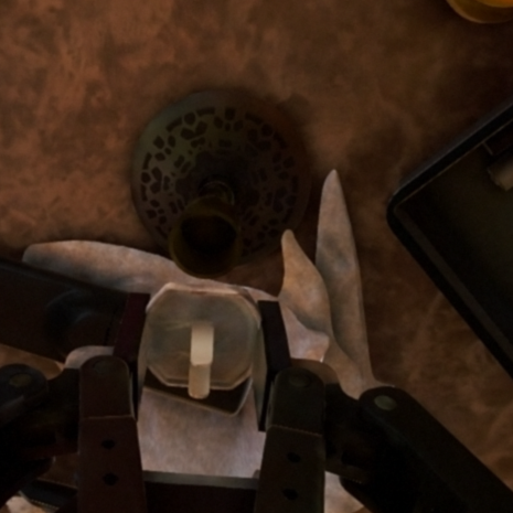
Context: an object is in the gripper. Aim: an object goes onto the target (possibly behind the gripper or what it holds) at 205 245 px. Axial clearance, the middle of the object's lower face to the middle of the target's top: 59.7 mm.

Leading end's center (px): (202,335)
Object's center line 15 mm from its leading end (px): (200,371)
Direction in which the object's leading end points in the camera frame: [0.06, -0.63, 0.77]
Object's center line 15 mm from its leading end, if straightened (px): (197,362)
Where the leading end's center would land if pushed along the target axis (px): (215,259)
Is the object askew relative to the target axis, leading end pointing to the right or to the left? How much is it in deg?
Left, 5 degrees
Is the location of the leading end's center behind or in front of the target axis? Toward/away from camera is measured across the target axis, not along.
Behind
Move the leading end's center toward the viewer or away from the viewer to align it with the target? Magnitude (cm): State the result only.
Toward, 0.51 cm
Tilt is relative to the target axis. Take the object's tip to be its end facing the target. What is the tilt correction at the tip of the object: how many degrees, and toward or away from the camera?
12° away from the camera
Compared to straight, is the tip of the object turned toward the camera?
Yes
